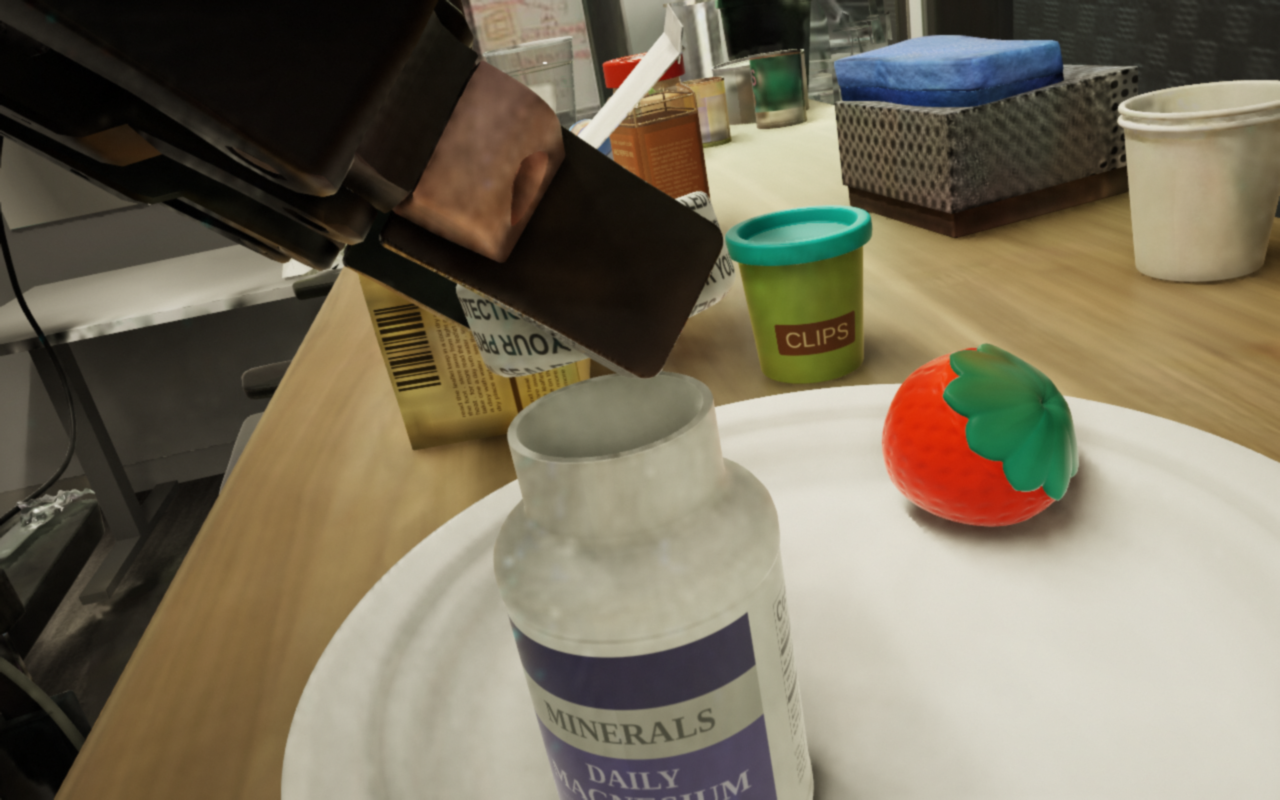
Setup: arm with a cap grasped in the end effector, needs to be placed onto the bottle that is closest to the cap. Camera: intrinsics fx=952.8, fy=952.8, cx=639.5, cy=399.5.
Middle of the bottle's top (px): [609, 412]
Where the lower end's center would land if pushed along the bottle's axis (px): [629, 402]
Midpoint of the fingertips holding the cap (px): [627, 315]
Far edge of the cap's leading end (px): [615, 318]
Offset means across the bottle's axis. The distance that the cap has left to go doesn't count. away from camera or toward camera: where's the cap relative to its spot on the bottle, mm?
away from camera, 2 mm
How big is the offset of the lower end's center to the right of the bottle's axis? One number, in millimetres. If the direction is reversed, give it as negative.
3
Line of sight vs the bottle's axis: 67 deg
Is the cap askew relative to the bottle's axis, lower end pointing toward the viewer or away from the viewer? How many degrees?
Toward, 12 deg
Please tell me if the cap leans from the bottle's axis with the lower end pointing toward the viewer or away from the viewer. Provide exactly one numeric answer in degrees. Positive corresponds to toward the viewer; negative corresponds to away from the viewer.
12
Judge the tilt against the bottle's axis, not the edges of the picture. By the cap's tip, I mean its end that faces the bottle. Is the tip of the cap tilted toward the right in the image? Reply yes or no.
yes
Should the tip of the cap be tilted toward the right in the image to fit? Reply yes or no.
no
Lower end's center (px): [615, 332]
